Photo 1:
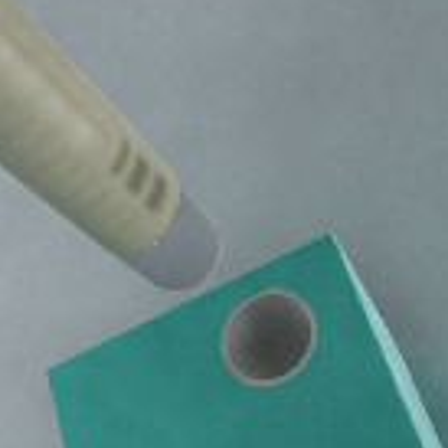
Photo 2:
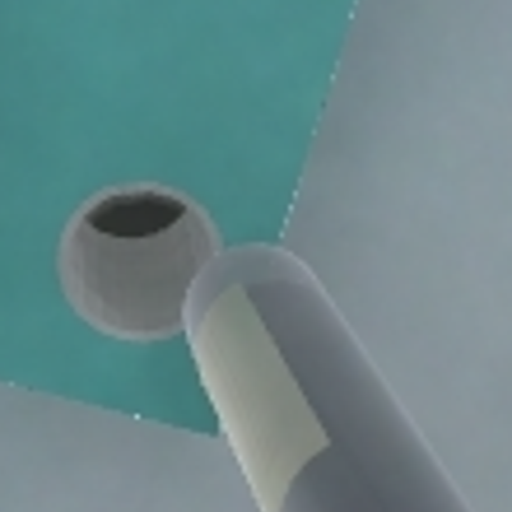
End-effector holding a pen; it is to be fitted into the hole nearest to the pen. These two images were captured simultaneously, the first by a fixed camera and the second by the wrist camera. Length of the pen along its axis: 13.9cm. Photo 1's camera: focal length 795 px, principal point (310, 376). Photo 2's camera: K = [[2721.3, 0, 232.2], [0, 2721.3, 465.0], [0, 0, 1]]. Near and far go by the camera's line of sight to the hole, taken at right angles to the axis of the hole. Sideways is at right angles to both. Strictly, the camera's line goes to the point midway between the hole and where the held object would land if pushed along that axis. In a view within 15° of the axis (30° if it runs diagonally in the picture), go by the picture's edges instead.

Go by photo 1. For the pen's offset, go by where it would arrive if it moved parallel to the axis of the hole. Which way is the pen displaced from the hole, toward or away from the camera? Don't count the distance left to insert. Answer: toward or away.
away
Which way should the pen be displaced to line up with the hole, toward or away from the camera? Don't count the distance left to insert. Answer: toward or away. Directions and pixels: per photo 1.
toward
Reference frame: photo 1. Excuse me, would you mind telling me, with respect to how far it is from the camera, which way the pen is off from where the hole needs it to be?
Too far from the camera
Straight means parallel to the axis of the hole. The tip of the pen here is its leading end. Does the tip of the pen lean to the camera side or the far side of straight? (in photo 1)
It leans to the camera side, by 5°.
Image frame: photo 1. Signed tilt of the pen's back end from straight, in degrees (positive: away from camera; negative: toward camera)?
+5°
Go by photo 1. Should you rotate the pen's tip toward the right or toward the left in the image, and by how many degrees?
Toward the left, 2°
